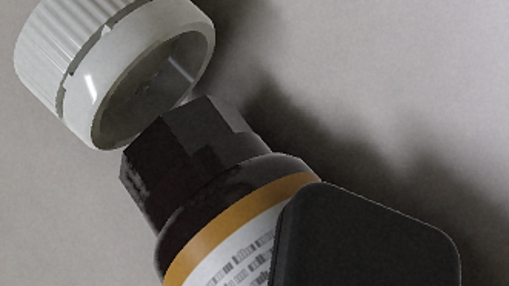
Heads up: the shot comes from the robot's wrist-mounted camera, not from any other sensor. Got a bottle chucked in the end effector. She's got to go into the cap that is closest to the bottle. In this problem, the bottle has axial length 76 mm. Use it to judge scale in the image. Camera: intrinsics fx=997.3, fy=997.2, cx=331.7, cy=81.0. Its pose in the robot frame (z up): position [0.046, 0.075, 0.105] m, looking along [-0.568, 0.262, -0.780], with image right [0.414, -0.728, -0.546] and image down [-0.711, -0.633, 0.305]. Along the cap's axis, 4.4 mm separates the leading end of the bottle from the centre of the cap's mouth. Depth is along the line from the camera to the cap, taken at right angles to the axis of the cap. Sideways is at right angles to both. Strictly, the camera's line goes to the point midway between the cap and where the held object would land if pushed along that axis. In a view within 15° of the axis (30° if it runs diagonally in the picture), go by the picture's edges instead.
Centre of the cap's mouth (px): [155, 87]
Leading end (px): [175, 139]
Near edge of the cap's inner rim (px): [134, 65]
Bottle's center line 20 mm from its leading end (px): [259, 255]
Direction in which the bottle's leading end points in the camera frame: [-0.59, -0.72, 0.36]
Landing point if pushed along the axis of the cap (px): [152, 117]

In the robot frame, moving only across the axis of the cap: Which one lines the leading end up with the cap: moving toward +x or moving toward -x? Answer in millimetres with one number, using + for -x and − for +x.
-7.1

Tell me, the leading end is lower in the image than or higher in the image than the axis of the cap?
Lower

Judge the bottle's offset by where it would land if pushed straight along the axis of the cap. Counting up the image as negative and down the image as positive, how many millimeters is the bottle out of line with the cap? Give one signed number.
+3.2 mm

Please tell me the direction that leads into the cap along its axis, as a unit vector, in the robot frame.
[0.00, 1.00, 0.00]

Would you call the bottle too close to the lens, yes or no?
No

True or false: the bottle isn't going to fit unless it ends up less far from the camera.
True

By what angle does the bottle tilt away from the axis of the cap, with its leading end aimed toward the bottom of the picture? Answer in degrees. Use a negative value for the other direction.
-10

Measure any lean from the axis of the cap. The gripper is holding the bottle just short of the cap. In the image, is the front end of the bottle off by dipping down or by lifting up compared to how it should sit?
up

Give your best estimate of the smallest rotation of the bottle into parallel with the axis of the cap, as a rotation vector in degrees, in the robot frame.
[10, 0, 3]
